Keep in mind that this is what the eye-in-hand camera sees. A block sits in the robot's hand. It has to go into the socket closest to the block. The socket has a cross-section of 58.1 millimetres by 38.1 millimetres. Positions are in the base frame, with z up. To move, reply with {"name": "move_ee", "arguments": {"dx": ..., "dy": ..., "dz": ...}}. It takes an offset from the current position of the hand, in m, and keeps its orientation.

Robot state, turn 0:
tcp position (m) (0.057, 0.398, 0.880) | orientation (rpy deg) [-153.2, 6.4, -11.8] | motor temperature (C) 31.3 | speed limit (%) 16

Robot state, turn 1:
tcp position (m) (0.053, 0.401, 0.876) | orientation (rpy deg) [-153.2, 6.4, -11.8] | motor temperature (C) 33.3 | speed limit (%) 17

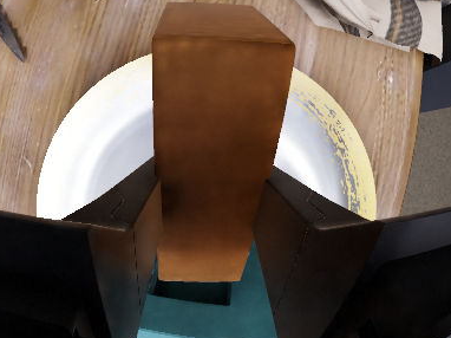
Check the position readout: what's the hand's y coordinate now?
0.401

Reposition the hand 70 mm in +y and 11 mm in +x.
{"name": "move_ee", "arguments": {"dx": 0.011, "dy": 0.070, "dz": 0.000}}
